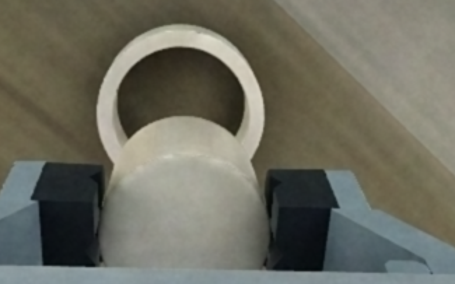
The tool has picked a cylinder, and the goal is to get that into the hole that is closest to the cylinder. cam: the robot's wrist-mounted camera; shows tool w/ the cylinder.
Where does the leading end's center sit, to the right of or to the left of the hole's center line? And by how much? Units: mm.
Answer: 1 mm right
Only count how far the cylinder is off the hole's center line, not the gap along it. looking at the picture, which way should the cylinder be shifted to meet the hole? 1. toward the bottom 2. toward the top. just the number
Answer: 2
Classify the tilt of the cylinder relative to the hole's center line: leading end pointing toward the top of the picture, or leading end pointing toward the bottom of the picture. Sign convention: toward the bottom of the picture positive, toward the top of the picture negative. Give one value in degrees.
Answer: 0
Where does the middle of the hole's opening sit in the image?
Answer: (180, 116)
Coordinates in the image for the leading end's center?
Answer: (183, 184)
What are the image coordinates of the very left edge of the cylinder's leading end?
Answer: (111, 186)
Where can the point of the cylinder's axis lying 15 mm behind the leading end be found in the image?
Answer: (184, 209)
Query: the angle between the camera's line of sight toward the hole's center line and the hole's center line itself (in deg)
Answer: 13
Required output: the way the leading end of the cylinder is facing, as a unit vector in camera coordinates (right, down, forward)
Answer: [-0.06, -0.33, 0.94]
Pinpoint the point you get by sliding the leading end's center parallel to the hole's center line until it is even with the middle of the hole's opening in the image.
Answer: (183, 147)
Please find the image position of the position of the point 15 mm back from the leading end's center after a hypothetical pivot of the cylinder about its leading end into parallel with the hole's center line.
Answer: (183, 209)
